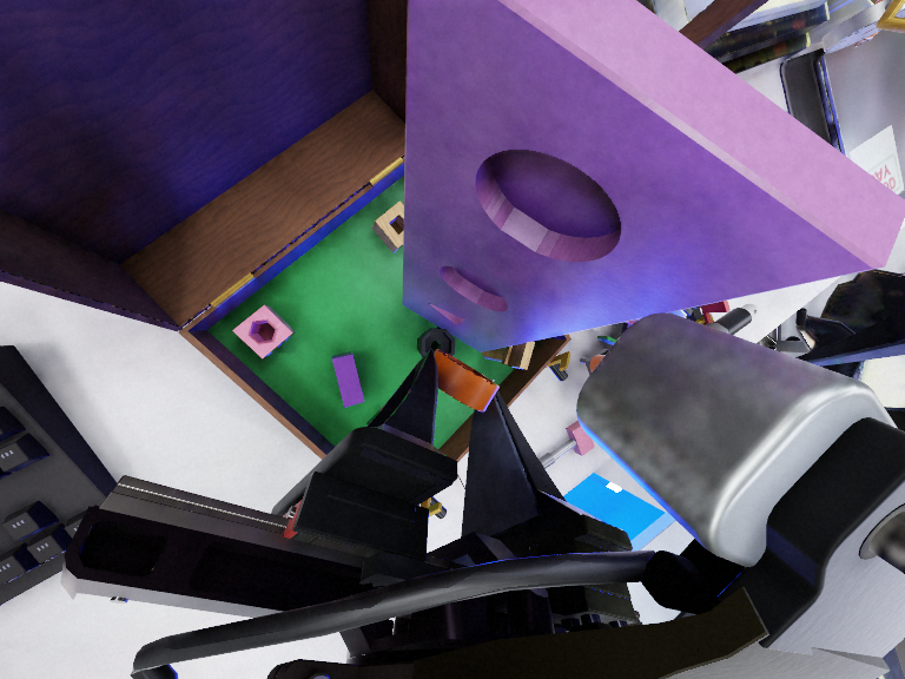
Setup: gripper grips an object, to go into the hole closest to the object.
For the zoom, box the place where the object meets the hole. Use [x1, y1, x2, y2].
[390, 200, 620, 430]
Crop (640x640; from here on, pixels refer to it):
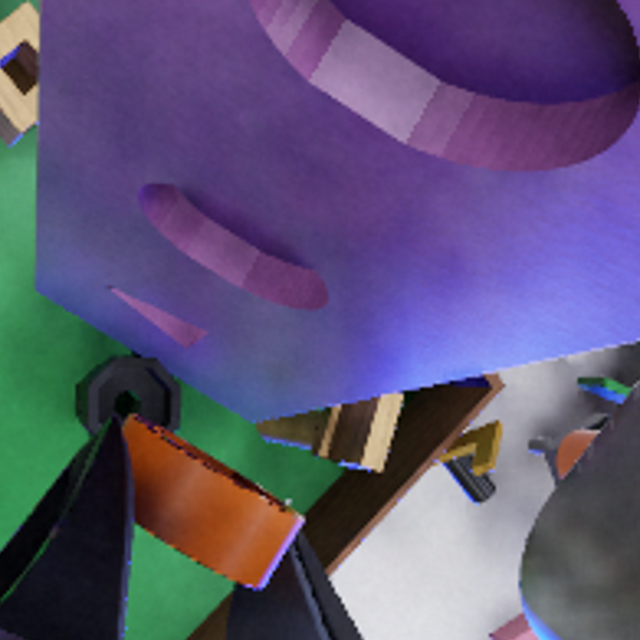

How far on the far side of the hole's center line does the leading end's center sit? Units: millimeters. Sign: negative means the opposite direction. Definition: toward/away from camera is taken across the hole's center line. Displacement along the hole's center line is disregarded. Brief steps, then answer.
Leading end at [217, 465], hole at [231, 249]
Gap along the axis ≈ 30.4 mm
Pushed straight in, it lands at [308, 308]
Its miss has a component of 12.1 px farther from the camera
Scale that way ≈ 1.77 px/mm
Offset = 12.1 / 1.77 = 6.8 mm
=> 6.8

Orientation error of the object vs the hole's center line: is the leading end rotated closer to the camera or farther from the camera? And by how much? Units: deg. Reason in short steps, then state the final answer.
If it were straight, the object would be seen about 84° from end-on
It's seen about 93° from end-on
Its tail end leans 93 - 84 = 9° farther from the camera, so its leading end points closer to the camera
=> Closer, 9°

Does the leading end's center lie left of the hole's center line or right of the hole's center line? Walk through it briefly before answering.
Leading end at [217, 465], hole at [231, 249]
Gap along the axis ≈ 30.4 mm
Pushed straight in, it lands at [308, 308]
Its miss has a component of 95.8 px right
Scale that way ≈ 6.08 px/mm
Offset = 95.8 / 6.08 = 15.8 mm
=> Right
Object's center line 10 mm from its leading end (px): [185, 517]
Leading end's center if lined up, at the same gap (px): [134, 410]
